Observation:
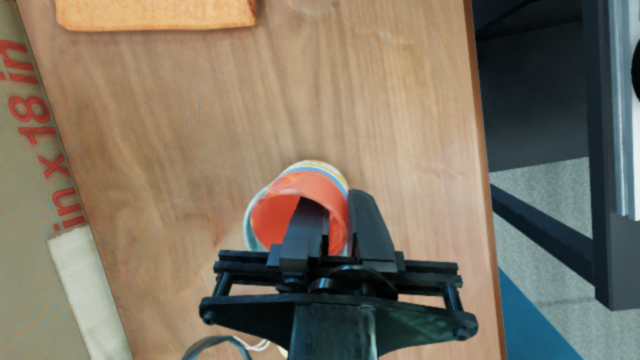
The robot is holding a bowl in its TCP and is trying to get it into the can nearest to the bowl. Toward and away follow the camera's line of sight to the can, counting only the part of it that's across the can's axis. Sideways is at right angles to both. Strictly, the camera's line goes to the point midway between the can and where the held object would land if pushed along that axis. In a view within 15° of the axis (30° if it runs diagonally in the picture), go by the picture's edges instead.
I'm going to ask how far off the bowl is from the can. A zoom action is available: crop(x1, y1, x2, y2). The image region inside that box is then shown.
crop(160, 0, 470, 310)
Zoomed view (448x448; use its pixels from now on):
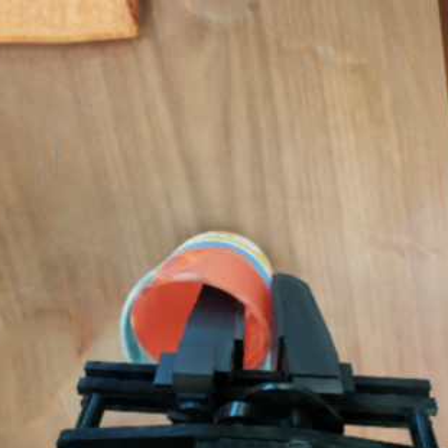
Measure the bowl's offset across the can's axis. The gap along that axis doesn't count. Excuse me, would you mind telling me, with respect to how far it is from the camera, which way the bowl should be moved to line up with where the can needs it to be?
Farther from the camera
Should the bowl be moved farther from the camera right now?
Yes
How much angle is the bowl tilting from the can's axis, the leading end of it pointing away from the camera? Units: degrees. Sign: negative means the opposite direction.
-25
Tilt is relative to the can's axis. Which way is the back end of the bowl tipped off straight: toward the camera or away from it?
The back end is tipped away from the camera.
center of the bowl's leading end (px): (221, 275)
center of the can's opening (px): (197, 336)
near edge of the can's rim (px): (227, 271)
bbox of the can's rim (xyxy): [125, 264, 271, 405]
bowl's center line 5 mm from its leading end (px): (218, 283)
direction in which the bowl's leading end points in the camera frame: [0.22, -0.57, 0.79]
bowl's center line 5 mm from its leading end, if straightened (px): (220, 278)
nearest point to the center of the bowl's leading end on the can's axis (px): (193, 343)
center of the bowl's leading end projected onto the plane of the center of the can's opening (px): (223, 271)
